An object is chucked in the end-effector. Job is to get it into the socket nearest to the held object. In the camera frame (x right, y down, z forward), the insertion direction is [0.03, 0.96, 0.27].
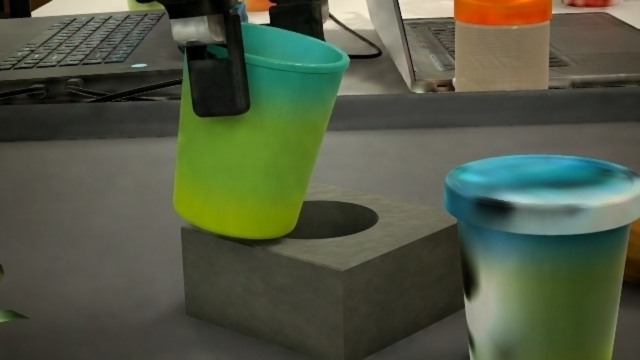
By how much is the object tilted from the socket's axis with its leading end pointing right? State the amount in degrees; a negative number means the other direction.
-13

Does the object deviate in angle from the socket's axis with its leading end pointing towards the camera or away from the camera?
Away

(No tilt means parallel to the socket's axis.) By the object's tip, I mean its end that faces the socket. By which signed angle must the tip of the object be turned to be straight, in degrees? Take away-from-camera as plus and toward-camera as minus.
-3°

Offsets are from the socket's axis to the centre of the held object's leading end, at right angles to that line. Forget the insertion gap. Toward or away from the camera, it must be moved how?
Away from the camera
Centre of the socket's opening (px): x=313, y=218
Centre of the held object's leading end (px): x=233, y=216
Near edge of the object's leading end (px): x=232, y=238
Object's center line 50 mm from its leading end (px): x=256, y=101
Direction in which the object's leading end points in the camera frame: [-0.20, 0.93, 0.30]
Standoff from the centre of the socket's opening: 7 mm
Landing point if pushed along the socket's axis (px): x=234, y=233
